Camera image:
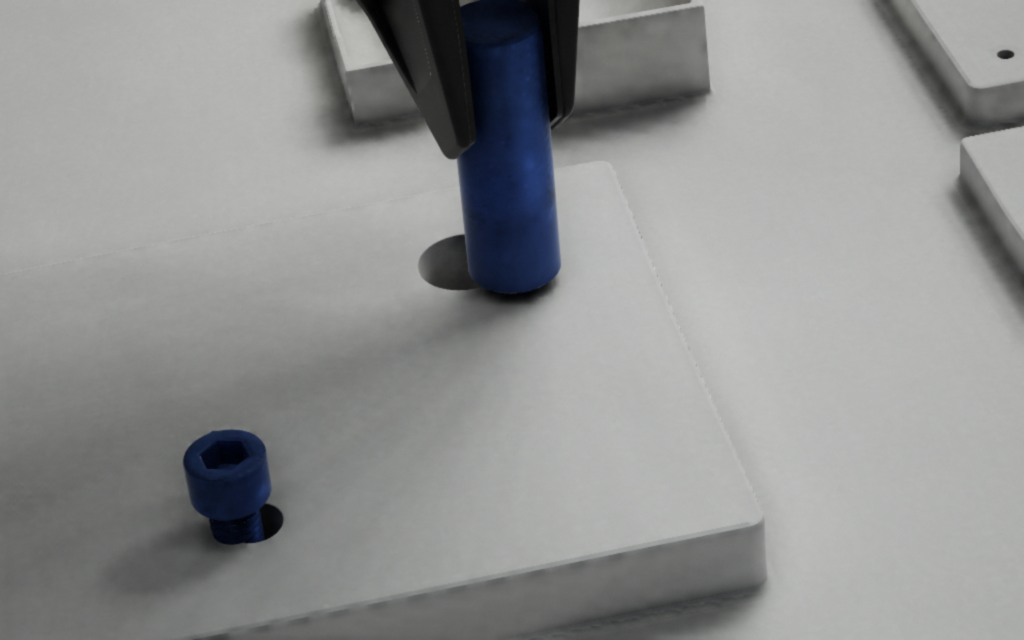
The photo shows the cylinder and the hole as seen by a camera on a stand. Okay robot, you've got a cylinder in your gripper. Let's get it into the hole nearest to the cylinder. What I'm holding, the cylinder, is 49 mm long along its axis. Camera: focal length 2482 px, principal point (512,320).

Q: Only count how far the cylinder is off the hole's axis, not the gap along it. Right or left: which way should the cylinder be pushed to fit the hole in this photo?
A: It should be pushed to the left.
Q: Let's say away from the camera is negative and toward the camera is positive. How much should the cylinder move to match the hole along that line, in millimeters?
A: -7 mm
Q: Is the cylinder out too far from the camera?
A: No
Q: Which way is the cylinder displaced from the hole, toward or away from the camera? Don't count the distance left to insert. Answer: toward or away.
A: toward
